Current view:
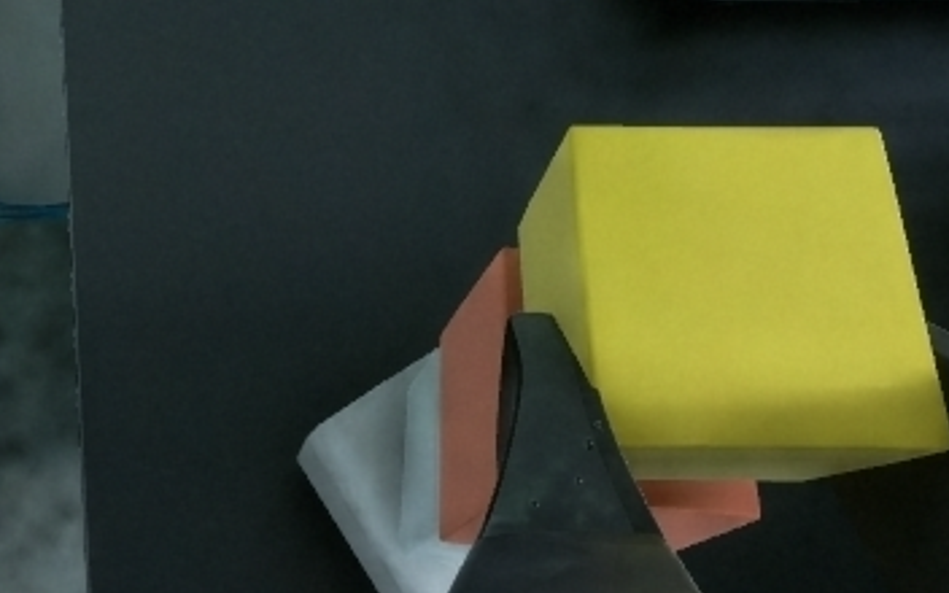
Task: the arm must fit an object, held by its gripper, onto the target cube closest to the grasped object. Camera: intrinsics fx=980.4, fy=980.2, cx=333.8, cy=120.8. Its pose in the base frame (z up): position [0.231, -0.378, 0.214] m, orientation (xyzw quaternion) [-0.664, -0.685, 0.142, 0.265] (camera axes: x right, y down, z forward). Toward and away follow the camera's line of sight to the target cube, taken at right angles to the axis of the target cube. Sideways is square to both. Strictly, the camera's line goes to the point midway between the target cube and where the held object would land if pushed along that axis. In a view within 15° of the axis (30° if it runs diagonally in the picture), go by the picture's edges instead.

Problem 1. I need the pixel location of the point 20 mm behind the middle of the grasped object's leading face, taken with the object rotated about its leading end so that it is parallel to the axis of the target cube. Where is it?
(727, 285)
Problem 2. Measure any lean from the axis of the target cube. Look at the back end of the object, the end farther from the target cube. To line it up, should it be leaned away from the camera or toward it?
Away
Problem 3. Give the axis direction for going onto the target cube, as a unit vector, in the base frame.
[0.00, 0.00, -1.00]
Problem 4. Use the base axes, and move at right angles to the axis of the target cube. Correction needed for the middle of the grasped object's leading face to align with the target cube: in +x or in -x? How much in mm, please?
1.7 mm +x
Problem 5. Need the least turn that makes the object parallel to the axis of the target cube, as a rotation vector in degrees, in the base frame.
[-11, -9, 0]
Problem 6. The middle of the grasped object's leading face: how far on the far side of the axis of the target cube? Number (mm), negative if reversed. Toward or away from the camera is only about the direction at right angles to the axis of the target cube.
2.1
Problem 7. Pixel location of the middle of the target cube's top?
(626, 373)
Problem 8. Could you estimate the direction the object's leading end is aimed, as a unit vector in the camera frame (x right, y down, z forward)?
[0.02, 0.42, 0.91]
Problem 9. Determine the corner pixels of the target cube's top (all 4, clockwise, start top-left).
(501, 243), (723, 274), (767, 520), (510, 491)
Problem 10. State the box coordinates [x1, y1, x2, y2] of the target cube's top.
[501, 243, 767, 520]
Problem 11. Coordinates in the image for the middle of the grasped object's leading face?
(652, 346)
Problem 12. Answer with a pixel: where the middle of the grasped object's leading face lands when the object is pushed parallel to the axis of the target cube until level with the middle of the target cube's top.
(633, 362)
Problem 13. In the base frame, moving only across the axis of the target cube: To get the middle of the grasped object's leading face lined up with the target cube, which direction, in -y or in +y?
-y
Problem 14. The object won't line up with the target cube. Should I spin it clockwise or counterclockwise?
Spin it 4° clockwise.
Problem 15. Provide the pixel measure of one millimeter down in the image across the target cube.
7.7
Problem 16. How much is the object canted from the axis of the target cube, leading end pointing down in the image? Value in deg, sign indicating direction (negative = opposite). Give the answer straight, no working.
-1
